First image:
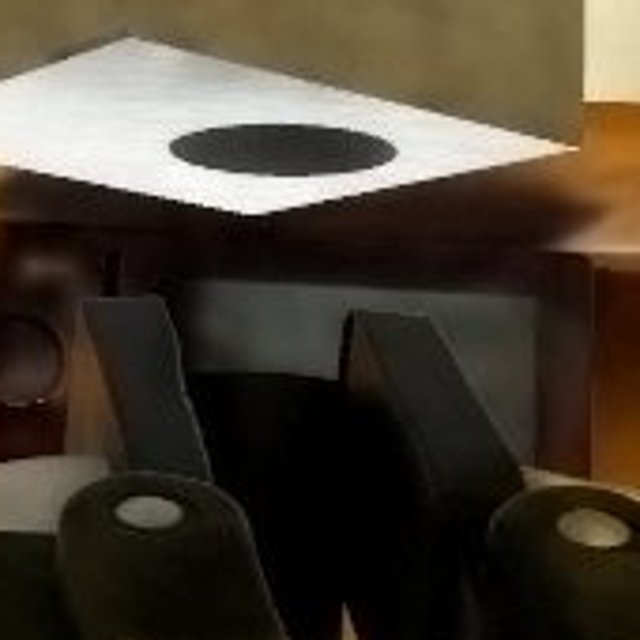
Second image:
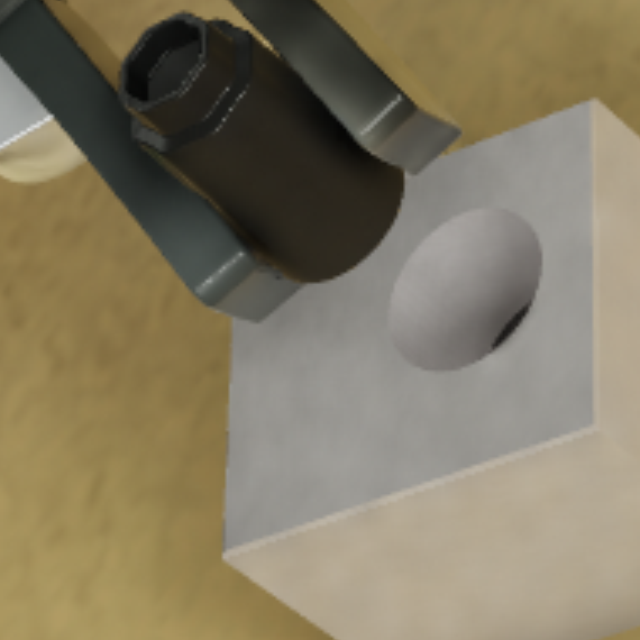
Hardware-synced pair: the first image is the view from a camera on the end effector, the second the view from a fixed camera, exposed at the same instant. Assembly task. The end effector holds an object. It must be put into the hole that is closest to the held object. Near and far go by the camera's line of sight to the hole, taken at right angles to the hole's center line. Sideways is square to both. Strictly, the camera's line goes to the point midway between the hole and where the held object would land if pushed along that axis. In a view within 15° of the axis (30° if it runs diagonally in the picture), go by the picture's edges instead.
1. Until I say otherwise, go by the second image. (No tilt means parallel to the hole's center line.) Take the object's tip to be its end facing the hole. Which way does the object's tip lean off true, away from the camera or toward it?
Toward
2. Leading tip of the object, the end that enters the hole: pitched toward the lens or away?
Toward the lens
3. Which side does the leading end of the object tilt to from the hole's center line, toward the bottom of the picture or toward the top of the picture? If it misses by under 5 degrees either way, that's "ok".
ok
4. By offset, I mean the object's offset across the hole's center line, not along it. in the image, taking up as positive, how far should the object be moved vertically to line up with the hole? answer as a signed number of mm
+2.2 mm
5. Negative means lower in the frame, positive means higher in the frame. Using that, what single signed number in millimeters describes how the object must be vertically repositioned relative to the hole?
+2.2 mm
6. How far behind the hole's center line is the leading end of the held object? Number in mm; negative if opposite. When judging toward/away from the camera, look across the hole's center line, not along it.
0.1
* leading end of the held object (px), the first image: (248, 387)
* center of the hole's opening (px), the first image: (281, 151)
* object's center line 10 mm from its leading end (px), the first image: (247, 506)
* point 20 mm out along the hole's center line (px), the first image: (274, 382)
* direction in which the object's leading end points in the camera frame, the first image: [0.05, -0.97, 0.23]
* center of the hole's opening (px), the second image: (464, 289)
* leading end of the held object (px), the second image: (337, 212)
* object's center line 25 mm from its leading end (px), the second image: (188, 83)
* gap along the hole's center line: 20.5 mm
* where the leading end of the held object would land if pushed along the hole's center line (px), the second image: (451, 304)
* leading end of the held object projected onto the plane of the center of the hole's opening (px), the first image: (255, 150)
